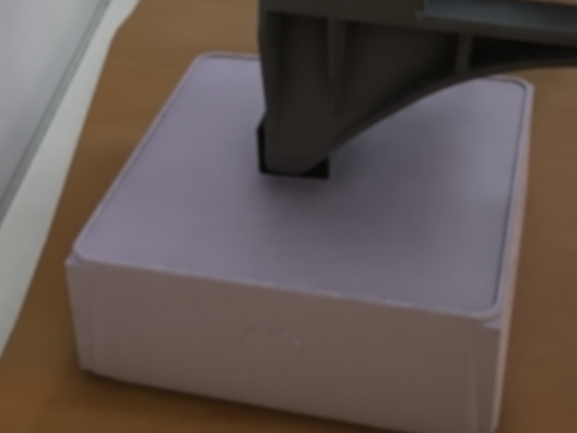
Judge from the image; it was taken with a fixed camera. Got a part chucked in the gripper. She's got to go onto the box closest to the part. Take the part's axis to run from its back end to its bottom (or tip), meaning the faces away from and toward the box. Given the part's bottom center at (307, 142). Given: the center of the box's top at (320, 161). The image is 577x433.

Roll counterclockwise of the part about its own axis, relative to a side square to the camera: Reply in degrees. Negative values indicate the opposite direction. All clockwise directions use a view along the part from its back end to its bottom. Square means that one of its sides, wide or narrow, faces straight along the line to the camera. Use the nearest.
-13
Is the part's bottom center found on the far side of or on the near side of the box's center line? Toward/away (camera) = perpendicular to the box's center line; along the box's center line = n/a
far side
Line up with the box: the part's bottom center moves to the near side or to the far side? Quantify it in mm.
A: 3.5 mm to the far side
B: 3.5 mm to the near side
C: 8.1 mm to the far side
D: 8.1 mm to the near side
D
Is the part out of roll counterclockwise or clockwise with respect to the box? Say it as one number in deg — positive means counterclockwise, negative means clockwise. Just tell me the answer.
1
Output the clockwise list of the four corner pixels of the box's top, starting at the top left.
(202, 55), (527, 82), (494, 319), (72, 256)
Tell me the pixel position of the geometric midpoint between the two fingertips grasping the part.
(301, 130)
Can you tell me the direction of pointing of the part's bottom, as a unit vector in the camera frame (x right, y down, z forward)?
[0.09, 0.86, 0.50]
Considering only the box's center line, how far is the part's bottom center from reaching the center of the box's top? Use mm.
3.5 mm
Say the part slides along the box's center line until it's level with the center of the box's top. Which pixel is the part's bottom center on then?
(307, 150)
